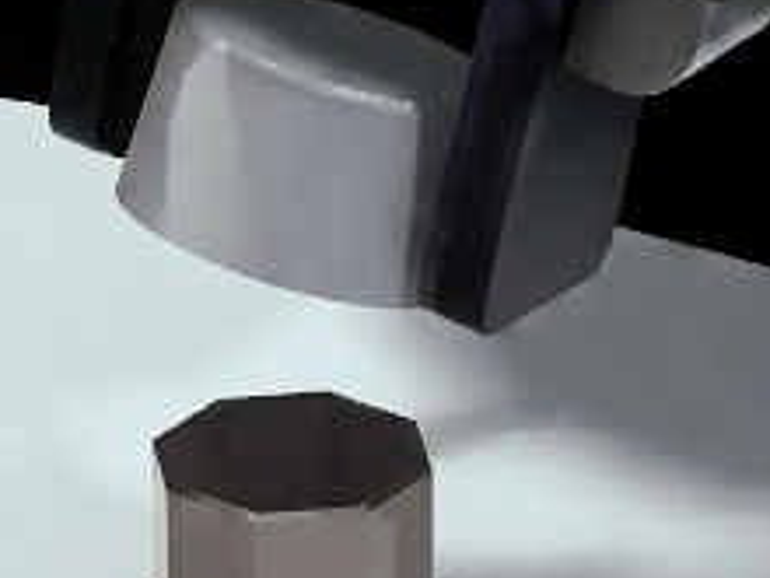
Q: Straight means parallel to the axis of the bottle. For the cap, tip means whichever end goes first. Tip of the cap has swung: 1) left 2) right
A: 1

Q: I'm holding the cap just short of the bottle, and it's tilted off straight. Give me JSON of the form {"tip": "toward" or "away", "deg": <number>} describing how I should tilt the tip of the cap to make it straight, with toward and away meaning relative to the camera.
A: {"tip": "away", "deg": 11}

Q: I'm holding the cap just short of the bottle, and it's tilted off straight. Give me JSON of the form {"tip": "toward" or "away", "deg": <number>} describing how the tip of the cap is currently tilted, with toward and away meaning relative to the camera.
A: {"tip": "toward", "deg": 11}
